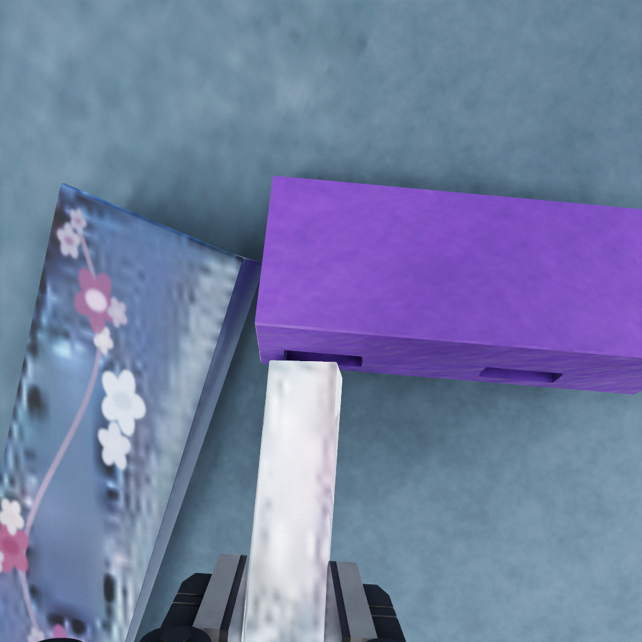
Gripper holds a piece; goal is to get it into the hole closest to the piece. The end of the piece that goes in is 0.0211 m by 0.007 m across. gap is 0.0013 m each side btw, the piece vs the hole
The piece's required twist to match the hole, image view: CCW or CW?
CW
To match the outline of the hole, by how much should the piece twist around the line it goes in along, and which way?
Clockwise, 8°.
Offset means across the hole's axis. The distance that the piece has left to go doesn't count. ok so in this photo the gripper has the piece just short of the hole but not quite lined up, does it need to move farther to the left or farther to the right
farther to the right
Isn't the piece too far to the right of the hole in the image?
No
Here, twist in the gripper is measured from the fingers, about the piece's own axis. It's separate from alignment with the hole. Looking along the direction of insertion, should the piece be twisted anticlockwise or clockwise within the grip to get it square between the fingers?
clockwise
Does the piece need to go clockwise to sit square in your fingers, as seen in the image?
Yes
